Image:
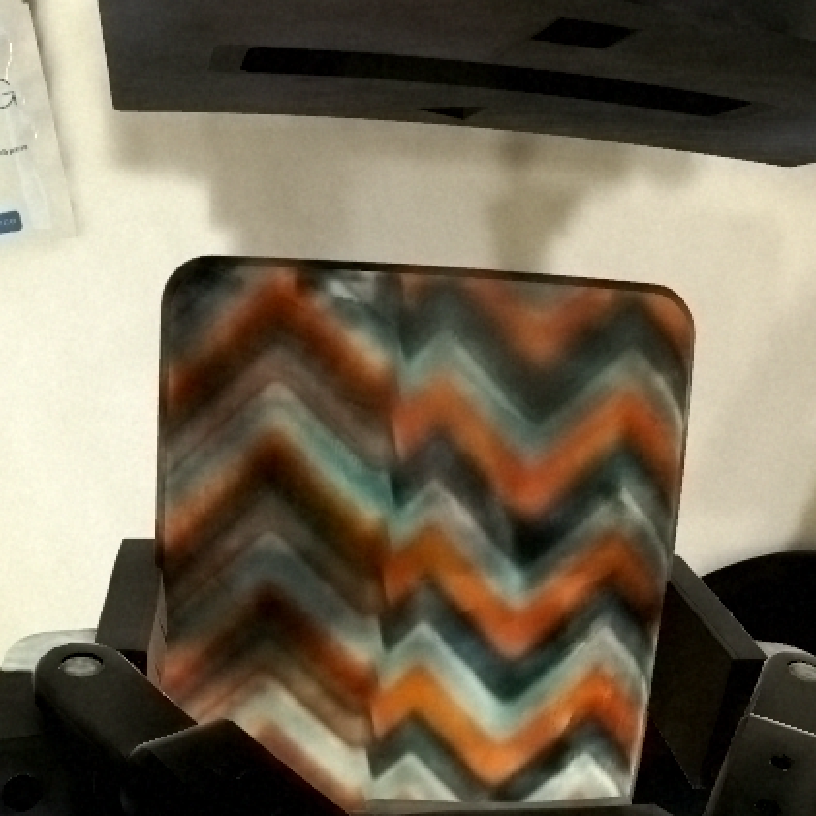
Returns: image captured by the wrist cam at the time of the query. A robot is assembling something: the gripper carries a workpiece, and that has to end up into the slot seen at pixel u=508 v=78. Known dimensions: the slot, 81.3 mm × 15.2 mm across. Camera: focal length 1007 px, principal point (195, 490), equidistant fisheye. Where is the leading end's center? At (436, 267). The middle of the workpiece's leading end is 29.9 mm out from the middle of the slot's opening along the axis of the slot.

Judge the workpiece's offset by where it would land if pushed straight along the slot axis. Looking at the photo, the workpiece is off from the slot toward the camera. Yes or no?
Yes
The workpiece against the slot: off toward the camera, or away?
toward the camera
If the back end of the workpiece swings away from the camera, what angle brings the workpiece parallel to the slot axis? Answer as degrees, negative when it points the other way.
-1
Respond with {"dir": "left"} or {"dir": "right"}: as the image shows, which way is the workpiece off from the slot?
{"dir": "left"}
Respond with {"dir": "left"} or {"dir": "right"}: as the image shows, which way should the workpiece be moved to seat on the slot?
{"dir": "right"}
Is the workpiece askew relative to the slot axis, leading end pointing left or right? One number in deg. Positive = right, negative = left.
+1
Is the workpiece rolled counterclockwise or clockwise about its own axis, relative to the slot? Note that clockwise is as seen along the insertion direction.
Counterclockwise
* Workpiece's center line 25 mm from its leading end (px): (428, 433)
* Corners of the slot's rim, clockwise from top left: (249, 46), (756, 102), (708, 117), (238, 71)
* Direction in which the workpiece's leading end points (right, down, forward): [0.03, -0.98, -0.19]
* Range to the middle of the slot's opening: 16.0 cm
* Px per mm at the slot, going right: 6.5
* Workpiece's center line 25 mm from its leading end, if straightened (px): (431, 434)
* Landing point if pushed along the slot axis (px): (436, 71)
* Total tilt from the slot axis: 1°
